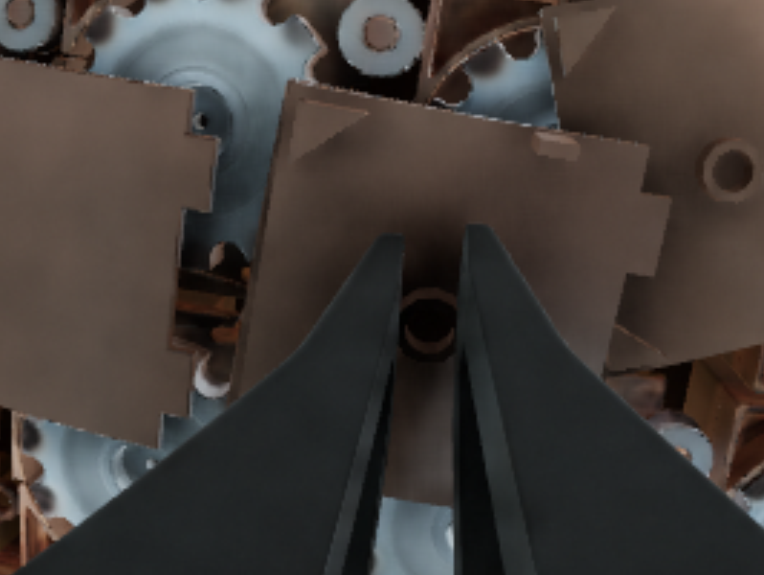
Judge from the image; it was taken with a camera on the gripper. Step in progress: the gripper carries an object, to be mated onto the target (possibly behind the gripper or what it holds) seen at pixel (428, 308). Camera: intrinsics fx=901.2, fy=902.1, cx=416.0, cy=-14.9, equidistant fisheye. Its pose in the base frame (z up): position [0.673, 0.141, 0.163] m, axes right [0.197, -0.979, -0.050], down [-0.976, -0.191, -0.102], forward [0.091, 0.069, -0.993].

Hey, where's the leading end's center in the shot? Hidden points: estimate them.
(447, 319)

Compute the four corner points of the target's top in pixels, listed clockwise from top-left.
(284, 74), (652, 147), (563, 513), (217, 443)

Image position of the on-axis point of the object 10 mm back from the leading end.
(449, 345)

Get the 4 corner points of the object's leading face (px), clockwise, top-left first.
(293, 80), (677, 149), (585, 517), (231, 459)

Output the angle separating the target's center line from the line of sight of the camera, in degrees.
15

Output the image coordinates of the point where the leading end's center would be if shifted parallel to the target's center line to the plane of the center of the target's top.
(448, 309)

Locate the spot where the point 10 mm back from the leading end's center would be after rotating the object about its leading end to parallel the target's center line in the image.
(446, 340)

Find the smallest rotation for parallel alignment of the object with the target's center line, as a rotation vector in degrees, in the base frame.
[-2, 3, 0]

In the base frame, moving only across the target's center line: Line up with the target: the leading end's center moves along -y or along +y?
+y

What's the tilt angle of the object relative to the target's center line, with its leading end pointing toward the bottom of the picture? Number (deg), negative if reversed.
-4

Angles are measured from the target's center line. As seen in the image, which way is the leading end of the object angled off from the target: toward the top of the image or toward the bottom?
top

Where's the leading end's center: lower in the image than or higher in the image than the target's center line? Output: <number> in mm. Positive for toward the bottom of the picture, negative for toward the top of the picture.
0.1

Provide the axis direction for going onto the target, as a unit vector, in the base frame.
[0.00, 0.00, -1.00]

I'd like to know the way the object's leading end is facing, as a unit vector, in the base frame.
[0.06, 0.04, -1.00]

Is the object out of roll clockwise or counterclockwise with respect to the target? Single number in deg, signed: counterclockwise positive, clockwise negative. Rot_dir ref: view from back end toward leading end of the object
1

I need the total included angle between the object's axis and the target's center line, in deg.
4
